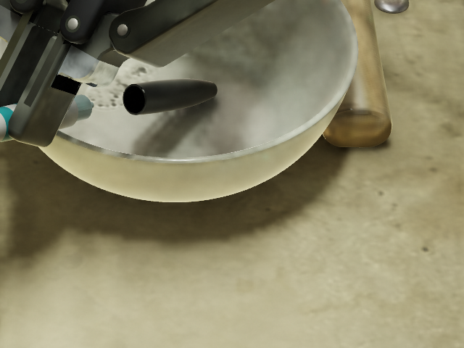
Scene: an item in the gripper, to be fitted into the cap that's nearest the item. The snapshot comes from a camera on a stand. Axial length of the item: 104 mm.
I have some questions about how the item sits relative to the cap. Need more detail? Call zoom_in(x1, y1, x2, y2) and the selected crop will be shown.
zoom_in(40, 20, 200, 180)
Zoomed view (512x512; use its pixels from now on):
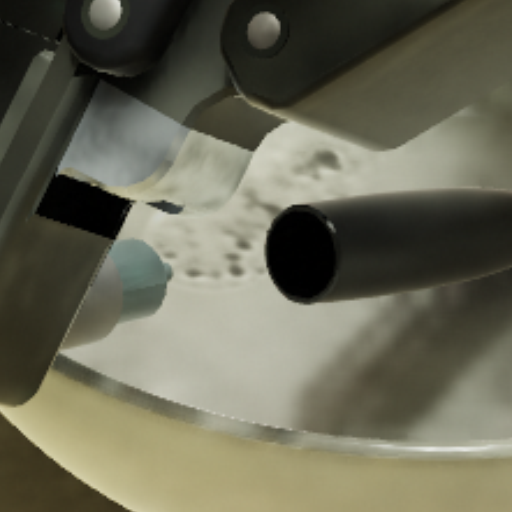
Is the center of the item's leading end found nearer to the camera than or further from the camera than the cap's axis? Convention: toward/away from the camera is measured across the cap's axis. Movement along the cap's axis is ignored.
nearer
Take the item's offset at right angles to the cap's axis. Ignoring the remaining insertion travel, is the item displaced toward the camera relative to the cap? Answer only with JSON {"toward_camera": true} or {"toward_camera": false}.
{"toward_camera": true}
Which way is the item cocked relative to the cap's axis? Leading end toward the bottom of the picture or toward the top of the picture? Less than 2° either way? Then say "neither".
up
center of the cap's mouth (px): x=301, y=254
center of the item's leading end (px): x=168, y=271
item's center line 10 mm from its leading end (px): x=116, y=283
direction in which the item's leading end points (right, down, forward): [0.53, -0.17, 0.83]
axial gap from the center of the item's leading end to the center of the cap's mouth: 30.4 mm
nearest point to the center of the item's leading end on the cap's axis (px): x=135, y=276
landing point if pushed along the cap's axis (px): x=334, y=249
